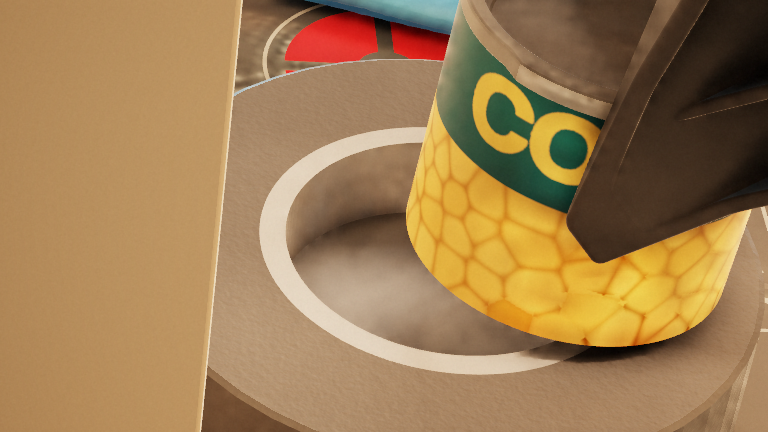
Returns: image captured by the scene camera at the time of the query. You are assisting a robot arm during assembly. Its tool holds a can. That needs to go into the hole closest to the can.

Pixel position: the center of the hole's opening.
(450, 243)
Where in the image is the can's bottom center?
(565, 242)
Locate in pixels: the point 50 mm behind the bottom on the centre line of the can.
(624, 32)
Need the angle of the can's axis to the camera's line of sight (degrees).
55°
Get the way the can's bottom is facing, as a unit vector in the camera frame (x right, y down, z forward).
[-0.18, 0.79, 0.58]
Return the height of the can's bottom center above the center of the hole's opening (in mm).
4 mm
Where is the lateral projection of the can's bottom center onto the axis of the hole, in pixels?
(453, 227)
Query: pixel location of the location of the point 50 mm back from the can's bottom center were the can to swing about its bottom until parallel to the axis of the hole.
(607, 37)
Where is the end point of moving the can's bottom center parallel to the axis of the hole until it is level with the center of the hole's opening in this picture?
(562, 259)
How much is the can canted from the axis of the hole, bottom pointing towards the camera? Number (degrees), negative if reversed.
3
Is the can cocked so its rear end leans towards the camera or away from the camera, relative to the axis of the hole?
Away
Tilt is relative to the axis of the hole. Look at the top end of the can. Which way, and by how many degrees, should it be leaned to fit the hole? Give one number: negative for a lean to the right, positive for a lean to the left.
+4°
